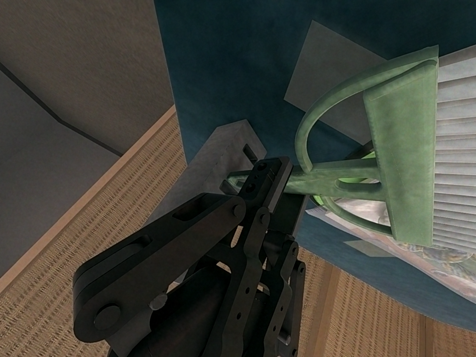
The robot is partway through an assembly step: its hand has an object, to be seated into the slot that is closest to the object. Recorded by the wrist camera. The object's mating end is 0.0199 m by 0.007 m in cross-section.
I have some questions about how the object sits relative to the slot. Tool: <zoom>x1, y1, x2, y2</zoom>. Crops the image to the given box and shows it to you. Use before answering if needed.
<zoom>190, 130, 290, 230</zoom>
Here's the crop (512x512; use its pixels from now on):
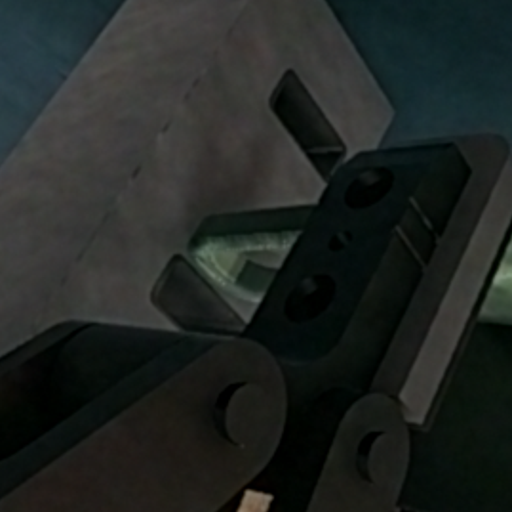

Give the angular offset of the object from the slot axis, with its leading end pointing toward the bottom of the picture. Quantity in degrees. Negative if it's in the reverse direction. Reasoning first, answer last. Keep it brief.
Leading end at (205, 256)
10 mm back along its center line: (243, 257)
If it were straight, that would be at (243, 258)
The difference has a component of 1.0 px toward the top of the picture
At about 5.72 px/mm, that's 1.0 / 5.72 = 0.2 mm
Its rear end leans asin(0.2 / 10) = 1° that way, so its leading end points toward the bottom of the picture
=> 1
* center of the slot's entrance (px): (202, 314)
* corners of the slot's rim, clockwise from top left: (179, 256), (247, 328), (224, 369), (153, 300)
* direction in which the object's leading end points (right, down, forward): [-0.70, -0.01, 0.71]
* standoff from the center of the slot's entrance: 0.2 mm
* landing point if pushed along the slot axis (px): (204, 256)
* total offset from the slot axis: 10.7 mm
